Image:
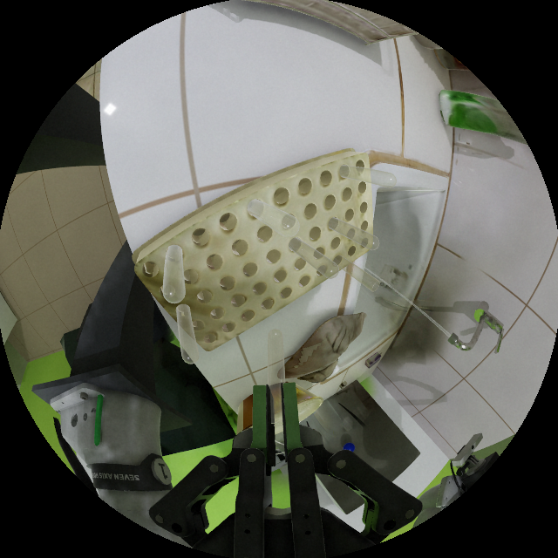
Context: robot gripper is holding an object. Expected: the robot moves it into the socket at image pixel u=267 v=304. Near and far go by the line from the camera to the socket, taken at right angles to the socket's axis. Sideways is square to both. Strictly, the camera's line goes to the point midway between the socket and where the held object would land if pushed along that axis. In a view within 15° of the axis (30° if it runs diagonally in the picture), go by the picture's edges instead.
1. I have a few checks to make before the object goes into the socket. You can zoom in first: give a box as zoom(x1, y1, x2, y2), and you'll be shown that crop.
zoom(220, 280, 340, 400)
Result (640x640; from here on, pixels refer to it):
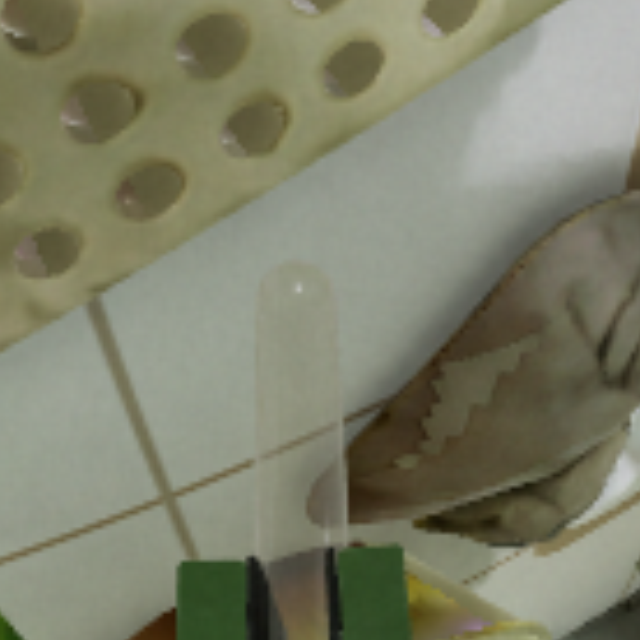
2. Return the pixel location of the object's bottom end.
(295, 268)
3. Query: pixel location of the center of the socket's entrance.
(251, 130)
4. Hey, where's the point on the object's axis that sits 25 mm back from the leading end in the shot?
(298, 416)
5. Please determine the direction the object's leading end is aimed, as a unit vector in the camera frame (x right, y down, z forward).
[-0.03, -0.60, 0.80]
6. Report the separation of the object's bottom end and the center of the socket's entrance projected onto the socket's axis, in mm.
36 mm
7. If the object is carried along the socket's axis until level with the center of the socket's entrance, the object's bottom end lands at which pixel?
(203, 123)
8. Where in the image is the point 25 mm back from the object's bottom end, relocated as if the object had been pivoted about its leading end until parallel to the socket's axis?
(380, 394)
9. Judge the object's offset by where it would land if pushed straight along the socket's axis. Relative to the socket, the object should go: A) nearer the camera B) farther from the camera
B
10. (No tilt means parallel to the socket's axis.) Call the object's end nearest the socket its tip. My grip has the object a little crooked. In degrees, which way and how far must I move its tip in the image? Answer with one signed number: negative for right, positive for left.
24°
